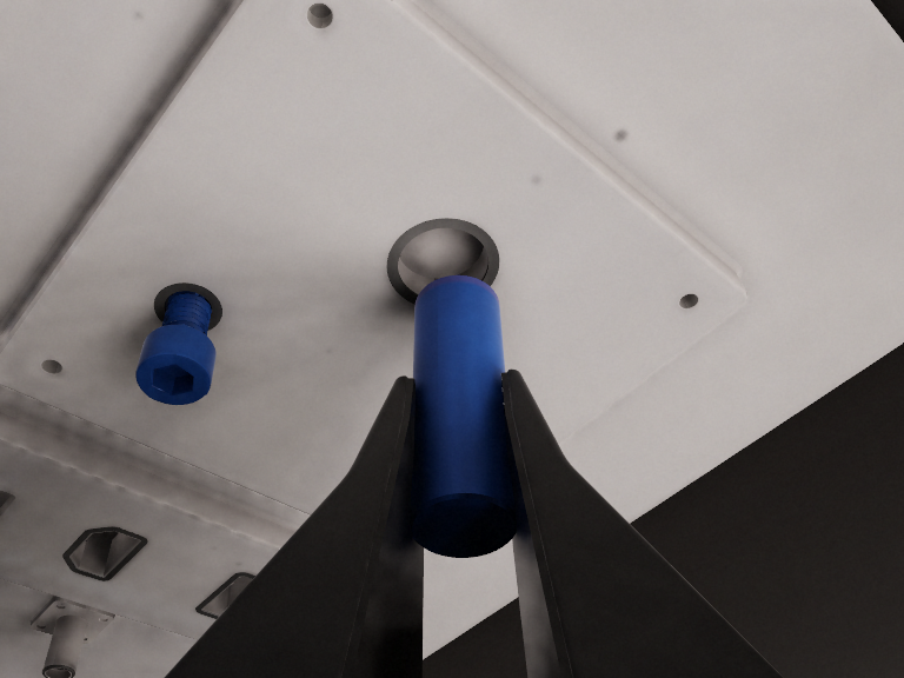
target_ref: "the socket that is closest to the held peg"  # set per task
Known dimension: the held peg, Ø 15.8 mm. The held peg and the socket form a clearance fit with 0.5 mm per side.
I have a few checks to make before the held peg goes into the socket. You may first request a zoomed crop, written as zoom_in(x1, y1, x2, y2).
zoom_in(210, 170, 710, 670)
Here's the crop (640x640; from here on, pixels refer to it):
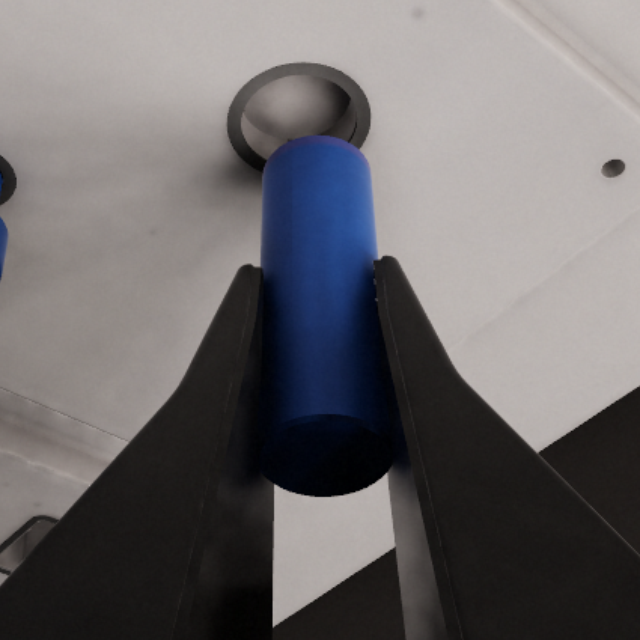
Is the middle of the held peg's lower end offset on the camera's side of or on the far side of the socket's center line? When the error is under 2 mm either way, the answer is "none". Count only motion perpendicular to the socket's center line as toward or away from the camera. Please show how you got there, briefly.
Leading end at (316, 175), socket at (299, 123)
Gap along the axis ≈ 6.2 mm
Pushed straight in, it lands at (313, 149)
Its miss has a component of 27.5 px away from the camera
Scale that way ≈ 5.33 px/mm
Offset = 27.5 / 5.33 = 5.2 mm
Final answer: Far side
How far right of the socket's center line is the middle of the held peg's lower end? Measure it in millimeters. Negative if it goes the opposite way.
1.5
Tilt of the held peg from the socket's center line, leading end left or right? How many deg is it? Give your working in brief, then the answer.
Leading end at (316, 175)
30 mm back along its center line: (321, 331)
If it were straight, that would be at (338, 327)
The difference has a component of 17.5 px left
At about 7.96 px/mm, that's 17.5 / 7.96 = 2.2 mm
Its tail end leans asin(2.2 / 30) = 4° that way, so its leading end points right
Final answer: Right, 4 deg
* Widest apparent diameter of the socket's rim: 116 px
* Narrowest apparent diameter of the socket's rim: 93 px
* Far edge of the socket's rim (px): (305, 168)
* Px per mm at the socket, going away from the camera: 5.4
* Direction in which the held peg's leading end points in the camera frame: [-0.01, -0.68, 0.73]
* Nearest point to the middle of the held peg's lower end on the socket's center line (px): (302, 149)
